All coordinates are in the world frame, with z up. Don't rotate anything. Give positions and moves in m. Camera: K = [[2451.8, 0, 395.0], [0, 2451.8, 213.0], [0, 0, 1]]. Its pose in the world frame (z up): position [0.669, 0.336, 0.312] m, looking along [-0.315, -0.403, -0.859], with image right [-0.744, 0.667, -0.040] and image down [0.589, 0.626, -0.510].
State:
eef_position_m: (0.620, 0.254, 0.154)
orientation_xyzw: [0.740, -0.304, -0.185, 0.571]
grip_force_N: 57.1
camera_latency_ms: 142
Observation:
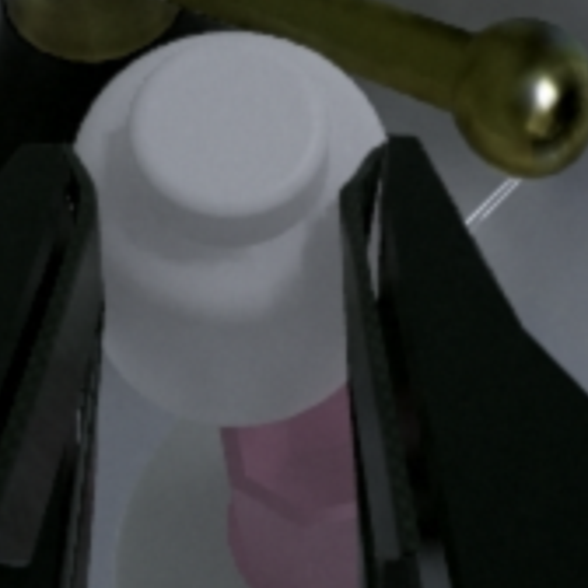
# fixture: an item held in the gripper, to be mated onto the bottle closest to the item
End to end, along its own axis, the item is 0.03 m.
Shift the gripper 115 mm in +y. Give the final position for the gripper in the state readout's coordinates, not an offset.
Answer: (0.620, 0.369, 0.154)
